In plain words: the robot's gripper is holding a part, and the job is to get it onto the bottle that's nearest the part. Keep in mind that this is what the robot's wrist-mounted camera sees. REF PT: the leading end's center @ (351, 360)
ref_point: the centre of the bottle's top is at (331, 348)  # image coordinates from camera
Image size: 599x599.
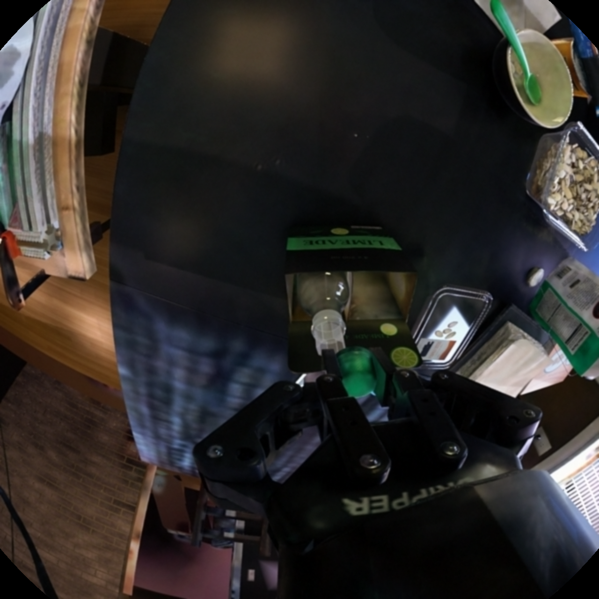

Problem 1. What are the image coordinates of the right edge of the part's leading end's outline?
(371, 356)

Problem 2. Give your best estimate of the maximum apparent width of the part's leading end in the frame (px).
40

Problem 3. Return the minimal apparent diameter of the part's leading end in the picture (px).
26

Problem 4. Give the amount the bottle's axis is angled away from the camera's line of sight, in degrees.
46.4

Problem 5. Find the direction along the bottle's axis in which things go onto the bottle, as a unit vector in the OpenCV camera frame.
[-0.01, -0.58, 0.81]

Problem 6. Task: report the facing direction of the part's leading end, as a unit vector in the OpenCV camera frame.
[0.00, -0.57, 0.82]

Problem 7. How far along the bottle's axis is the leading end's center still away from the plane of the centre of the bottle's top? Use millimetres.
20.3 mm

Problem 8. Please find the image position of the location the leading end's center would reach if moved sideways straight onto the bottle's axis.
(334, 370)

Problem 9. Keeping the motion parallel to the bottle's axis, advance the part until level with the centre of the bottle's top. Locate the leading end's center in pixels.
(347, 337)

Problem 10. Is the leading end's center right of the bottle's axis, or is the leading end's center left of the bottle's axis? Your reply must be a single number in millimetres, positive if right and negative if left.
12.1

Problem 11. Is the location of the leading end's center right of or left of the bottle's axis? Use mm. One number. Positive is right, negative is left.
12.1

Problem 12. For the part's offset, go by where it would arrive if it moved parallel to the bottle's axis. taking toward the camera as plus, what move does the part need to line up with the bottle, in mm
-7.2 mm

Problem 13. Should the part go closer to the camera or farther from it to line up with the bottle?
Farther

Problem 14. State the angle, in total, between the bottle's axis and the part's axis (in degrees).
0.9
